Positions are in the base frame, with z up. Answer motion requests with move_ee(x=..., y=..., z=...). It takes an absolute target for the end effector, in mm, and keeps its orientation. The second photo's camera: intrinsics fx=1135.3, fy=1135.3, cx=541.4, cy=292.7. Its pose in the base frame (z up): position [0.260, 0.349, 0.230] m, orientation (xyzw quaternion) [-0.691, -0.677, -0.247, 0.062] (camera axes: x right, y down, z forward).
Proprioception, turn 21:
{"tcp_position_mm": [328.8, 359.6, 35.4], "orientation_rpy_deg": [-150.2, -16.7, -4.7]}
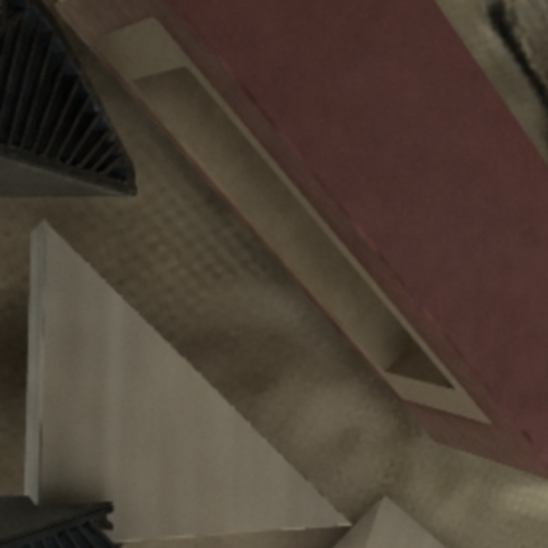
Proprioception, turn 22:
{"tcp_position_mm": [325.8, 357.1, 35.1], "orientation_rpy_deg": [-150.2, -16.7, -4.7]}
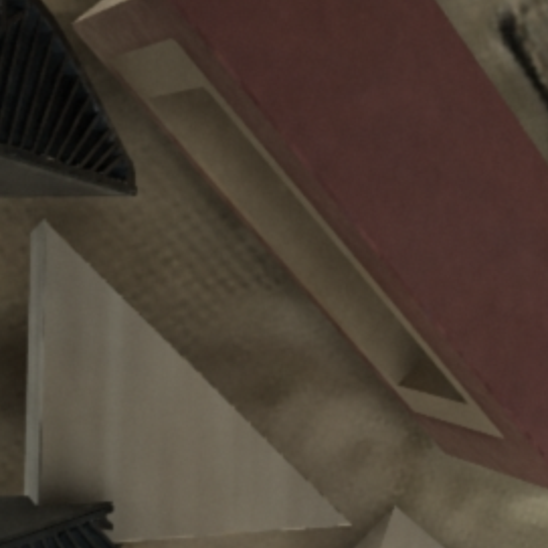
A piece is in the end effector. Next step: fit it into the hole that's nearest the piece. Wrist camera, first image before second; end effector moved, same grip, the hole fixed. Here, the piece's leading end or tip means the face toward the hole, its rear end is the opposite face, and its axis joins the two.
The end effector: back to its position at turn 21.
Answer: move_ee(x=328.8, y=359.6, z=35.4)

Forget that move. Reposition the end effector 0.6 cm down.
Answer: move_ee(x=325.8, y=357.1, z=29.1)
